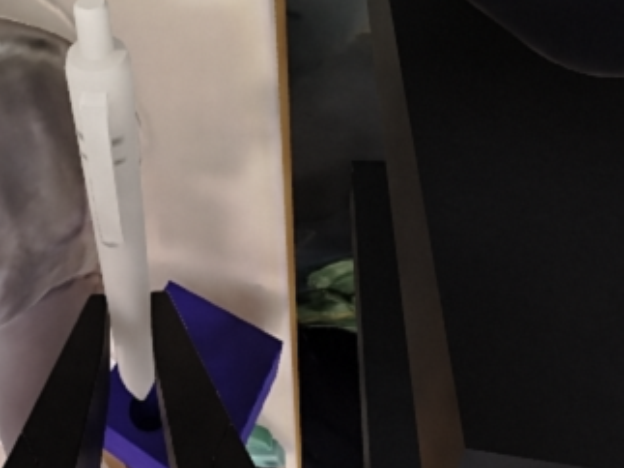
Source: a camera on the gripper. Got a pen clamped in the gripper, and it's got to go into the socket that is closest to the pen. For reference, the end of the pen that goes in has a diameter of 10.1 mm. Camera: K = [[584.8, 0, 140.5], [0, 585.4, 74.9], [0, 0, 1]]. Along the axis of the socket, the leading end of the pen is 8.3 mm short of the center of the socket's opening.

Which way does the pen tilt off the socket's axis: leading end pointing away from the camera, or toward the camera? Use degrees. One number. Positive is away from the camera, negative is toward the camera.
+1

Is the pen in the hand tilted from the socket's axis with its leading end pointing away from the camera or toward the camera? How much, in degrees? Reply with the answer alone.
1° away
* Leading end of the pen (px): (141, 399)
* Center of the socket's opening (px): (148, 410)
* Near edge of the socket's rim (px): (151, 431)
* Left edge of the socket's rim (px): (128, 413)
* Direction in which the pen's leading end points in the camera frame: [0.05, 0.75, 0.66]
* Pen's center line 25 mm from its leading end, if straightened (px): (136, 361)
